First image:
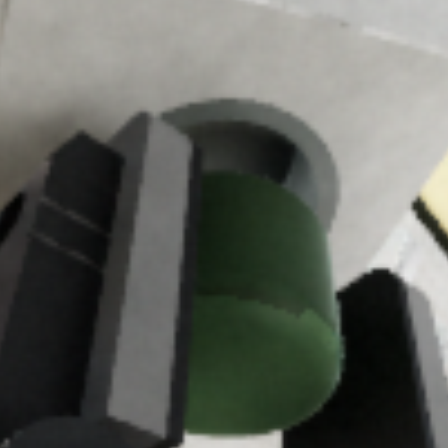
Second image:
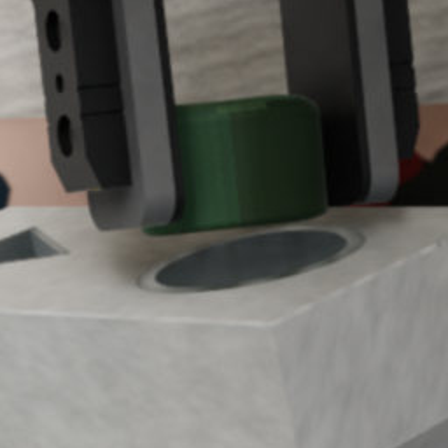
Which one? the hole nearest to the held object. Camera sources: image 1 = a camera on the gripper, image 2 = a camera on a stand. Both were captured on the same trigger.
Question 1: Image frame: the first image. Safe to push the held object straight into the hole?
No. Tilt the held object's back end 12° to the right and 3° further from the camera, pivoting on its leading end. Shift the held object 0.5 mm to the right and 1.5 mm nearer to the camera. Then push it straight in.
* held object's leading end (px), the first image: [215, 253]
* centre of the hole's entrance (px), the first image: [209, 217]
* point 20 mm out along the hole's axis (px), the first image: [242, 337]
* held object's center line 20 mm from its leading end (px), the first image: [212, 385]
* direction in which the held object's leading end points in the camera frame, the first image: [-0.05, -0.76, 0.65]
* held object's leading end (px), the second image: [237, 227]
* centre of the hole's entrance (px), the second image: [251, 257]
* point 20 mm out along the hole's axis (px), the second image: [227, 136]
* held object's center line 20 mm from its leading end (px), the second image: [223, 102]
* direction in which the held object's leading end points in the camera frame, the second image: [0.10, 0.99, -0.02]
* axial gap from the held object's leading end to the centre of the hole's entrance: 5.1 mm
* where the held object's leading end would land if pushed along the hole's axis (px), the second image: [243, 258]
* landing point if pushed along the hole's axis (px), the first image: [207, 225]

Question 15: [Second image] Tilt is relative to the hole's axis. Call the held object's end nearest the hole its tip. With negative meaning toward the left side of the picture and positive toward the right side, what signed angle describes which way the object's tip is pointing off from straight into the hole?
-6°
